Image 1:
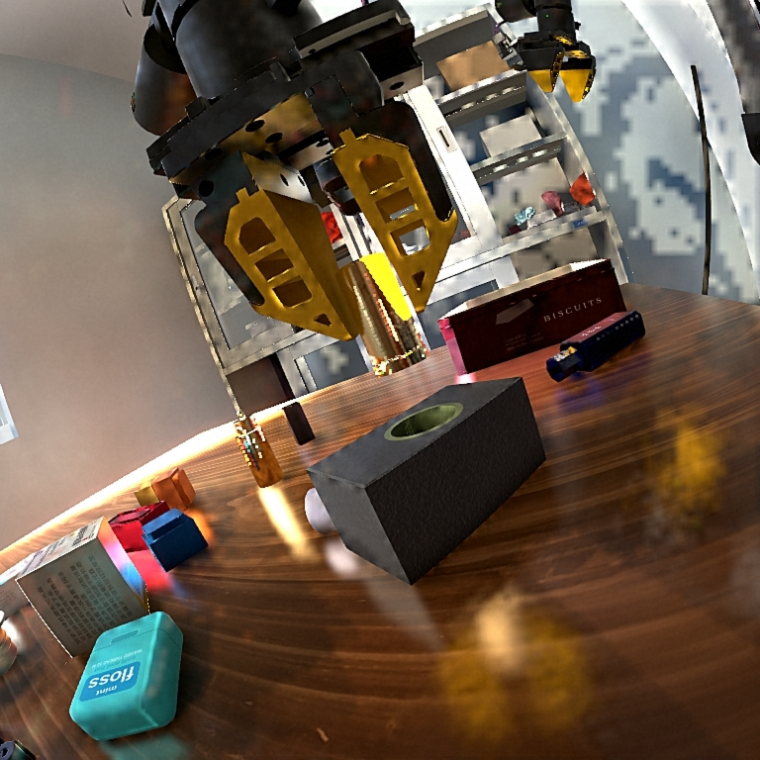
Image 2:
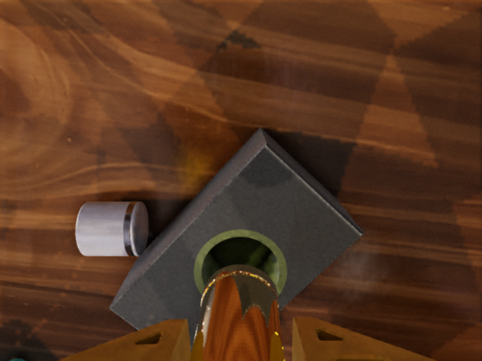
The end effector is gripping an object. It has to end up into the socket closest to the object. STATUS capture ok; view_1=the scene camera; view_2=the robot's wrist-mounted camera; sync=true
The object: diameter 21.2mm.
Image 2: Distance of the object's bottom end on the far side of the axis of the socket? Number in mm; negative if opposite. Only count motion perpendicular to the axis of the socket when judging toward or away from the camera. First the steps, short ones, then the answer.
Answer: Image 2: leading end at (240, 298), socket at (240, 272)
Image 1: leading end at (403, 366), socket at (423, 420)
Let g be the gap along the axis, d the offset away from image 2's camera, and s the offset to the right in image 2
s ≈ -0.1 mm
In image 2 it looks 7.1 mm out along the axis: 0.48 g + 0.88 d = 7.1
In image 1 it looks 21.3 mm out along the axis: 0.96 g - 0.27 d - 0.06 s = 21.3
Solving: g = 21.2 mm, d = -3.5 mm
Answer: -3.5
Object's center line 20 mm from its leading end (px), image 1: (382, 316)
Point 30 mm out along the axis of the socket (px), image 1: (393, 345)
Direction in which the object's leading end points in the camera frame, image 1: [0.39, 0.91, 0.12]
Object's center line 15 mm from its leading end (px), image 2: (239, 332)
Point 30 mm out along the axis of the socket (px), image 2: (240, 329)
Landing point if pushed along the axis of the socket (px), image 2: (240, 263)
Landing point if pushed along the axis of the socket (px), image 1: (424, 417)
